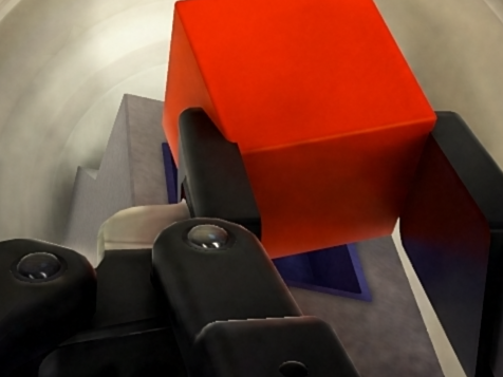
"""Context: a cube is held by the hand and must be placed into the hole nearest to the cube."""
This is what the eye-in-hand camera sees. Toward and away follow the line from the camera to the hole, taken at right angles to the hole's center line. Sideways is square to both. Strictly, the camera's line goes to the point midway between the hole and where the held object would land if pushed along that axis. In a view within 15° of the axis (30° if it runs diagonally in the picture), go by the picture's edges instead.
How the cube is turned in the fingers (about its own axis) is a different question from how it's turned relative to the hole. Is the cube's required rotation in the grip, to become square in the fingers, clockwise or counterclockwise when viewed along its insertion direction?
Clockwise
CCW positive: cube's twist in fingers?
+12.8°
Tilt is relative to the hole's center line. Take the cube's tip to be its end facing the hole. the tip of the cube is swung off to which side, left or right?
right
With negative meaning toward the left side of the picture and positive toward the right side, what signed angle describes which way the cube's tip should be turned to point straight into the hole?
-6.6°
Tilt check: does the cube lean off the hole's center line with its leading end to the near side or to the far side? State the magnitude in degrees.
21.8° to the far side
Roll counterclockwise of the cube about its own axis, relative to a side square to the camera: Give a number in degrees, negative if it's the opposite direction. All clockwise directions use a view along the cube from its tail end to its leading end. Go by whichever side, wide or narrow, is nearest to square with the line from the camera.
28.3
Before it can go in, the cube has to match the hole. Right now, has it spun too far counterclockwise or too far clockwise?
counterclockwise
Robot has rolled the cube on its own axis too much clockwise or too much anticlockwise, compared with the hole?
anticlockwise
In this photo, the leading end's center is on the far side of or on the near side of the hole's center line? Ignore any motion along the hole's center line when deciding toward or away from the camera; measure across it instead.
Near side
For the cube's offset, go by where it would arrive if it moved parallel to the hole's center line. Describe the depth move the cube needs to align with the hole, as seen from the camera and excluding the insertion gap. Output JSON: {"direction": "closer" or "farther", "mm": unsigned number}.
{"direction": "farther", "mm": 7.7}
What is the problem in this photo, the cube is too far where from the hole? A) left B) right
A
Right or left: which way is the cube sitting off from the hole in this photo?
left
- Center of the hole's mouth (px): [260, 217]
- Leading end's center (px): [273, 176]
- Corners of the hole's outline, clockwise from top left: [169, 147], [326, 181], [362, 295], [183, 259]
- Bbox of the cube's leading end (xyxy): [160, 92, 394, 271]
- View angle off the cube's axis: 37.3°
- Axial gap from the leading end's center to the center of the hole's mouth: 13.2 mm
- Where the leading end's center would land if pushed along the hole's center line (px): [246, 238]
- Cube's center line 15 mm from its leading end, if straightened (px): [304, 99]
